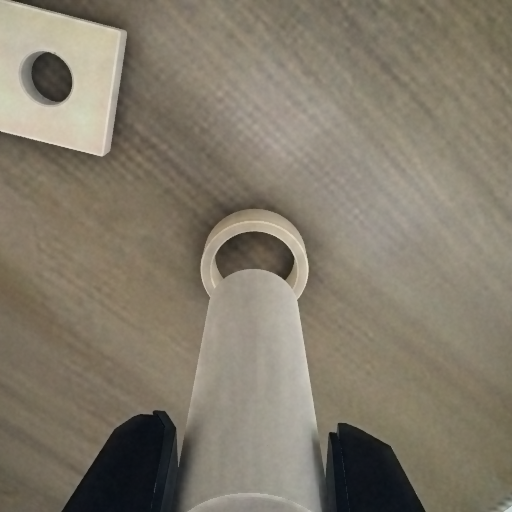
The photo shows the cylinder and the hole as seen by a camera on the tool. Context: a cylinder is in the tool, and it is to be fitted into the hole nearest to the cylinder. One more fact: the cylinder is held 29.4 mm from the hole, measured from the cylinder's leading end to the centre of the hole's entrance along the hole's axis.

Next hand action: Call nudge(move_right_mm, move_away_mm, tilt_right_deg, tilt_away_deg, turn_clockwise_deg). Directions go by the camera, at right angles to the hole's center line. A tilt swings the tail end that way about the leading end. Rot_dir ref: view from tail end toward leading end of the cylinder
nudge(-0.1, 0.0, 0, 0, 0)
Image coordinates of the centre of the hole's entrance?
[254, 272]
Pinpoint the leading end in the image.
[253, 309]
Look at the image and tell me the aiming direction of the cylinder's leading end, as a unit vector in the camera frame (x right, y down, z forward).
[0.01, -0.38, 0.93]
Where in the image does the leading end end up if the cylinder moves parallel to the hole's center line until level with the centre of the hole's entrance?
[254, 272]
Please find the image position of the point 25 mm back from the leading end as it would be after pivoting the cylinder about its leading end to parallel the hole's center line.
[251, 351]
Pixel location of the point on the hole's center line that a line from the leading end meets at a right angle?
[252, 309]
